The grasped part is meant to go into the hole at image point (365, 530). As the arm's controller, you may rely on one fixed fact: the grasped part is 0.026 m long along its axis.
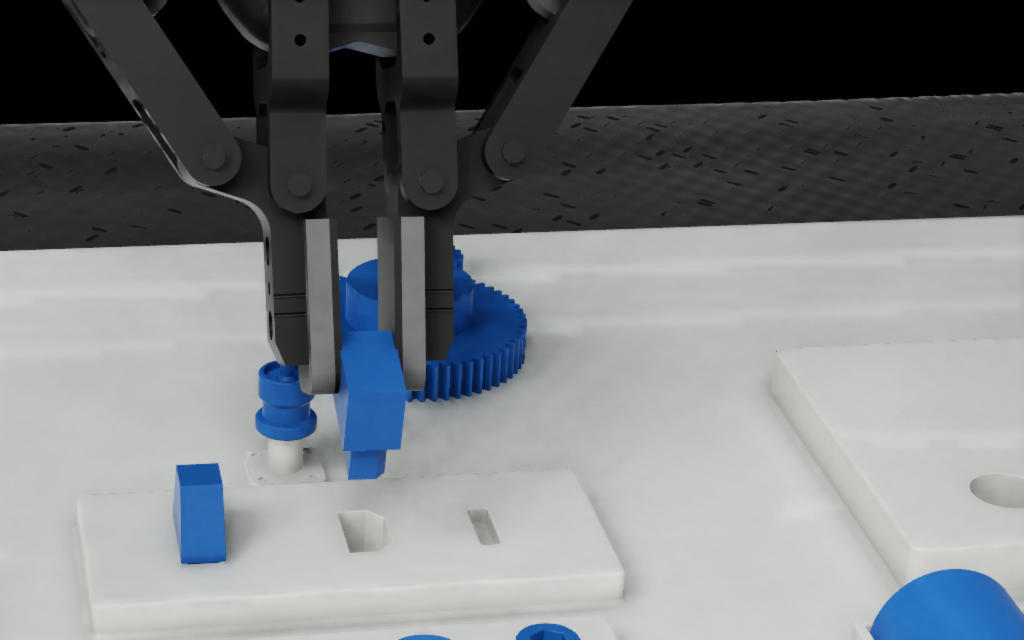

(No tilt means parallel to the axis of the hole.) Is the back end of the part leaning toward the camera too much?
Yes
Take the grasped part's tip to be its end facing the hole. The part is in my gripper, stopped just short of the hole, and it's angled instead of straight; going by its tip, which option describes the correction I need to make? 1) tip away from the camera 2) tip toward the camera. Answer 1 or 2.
2
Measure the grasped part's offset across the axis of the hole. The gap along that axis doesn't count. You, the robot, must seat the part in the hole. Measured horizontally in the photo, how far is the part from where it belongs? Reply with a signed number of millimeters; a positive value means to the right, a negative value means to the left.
-1.2 mm
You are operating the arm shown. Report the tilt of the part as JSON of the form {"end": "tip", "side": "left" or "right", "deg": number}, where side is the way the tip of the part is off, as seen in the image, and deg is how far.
{"end": "tip", "side": "left", "deg": 3}
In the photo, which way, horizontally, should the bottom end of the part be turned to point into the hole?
Right
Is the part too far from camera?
No
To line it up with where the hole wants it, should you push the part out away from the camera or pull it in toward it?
Push out
